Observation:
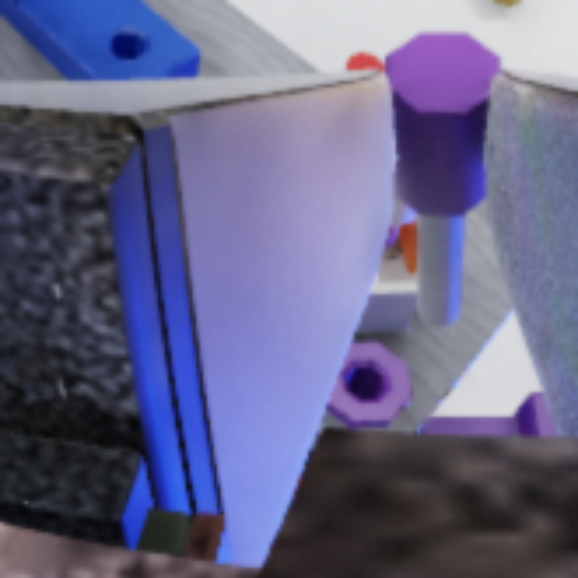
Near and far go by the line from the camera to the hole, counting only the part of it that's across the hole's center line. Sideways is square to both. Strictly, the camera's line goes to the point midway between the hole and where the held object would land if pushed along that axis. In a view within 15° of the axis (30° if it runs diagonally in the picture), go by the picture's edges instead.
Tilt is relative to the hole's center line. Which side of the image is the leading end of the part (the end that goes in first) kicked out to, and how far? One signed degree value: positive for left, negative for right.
-13°
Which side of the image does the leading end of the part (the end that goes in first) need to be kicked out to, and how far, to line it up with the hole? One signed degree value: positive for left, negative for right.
13°
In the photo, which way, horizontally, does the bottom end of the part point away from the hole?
Right
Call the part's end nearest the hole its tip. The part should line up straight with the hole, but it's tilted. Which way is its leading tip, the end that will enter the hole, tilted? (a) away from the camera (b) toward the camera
a
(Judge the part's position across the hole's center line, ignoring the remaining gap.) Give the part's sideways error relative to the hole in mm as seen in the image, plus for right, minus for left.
+6.2 mm
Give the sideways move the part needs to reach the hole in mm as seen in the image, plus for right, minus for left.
-6.2 mm
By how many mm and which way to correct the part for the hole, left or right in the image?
6.2 mm left
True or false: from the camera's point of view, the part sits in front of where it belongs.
True
